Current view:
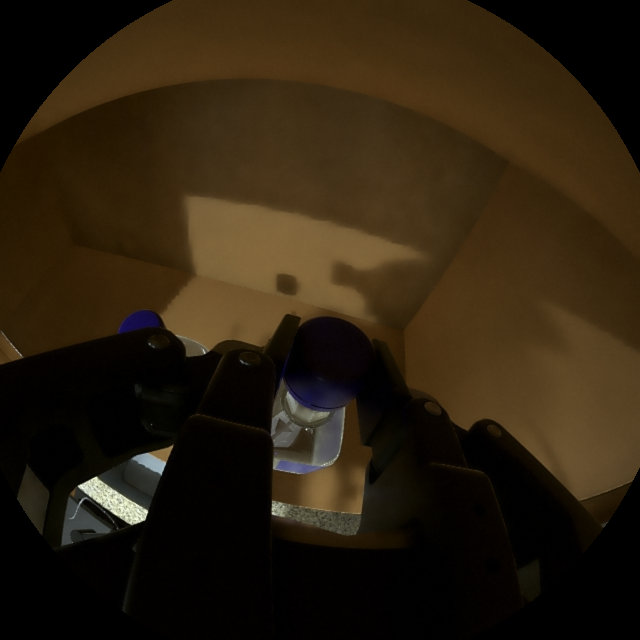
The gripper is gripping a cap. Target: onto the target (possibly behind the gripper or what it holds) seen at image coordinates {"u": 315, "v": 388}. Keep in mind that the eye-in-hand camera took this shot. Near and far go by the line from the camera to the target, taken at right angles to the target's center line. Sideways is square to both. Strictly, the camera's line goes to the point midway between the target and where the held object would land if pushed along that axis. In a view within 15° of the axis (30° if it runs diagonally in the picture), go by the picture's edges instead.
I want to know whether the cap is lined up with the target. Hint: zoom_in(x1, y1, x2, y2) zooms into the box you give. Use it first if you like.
zoom_in(230, 280, 400, 450)
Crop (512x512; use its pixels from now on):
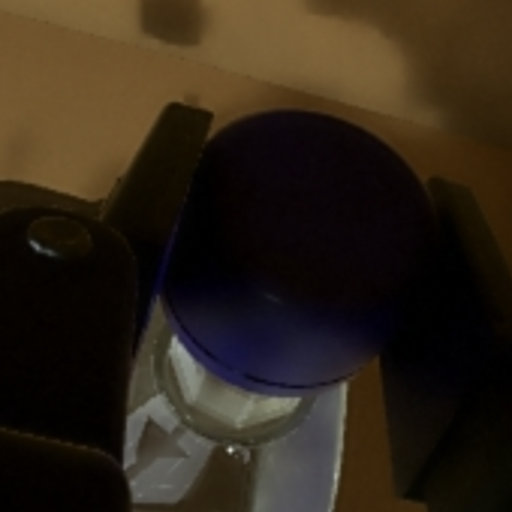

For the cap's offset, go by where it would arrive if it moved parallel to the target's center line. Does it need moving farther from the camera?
Yes.

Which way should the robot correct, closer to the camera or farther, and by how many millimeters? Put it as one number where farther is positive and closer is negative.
+5.6 mm

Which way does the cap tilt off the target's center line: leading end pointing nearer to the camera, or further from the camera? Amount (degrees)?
5° nearer

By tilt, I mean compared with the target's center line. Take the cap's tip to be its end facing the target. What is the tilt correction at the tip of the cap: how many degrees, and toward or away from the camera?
5° away from the camera
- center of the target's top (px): (257, 326)
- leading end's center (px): (276, 287)
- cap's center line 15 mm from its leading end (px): (311, 222)
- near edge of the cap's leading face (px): (228, 384)
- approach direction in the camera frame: [-0.21, 0.62, 0.76]
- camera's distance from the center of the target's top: 11.9 cm
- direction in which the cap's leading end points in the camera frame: [-0.26, 0.67, 0.70]
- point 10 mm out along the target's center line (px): (270, 301)
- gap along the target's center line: 24.8 mm
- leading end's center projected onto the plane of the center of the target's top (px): (243, 354)
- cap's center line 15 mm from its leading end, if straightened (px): (304, 229)
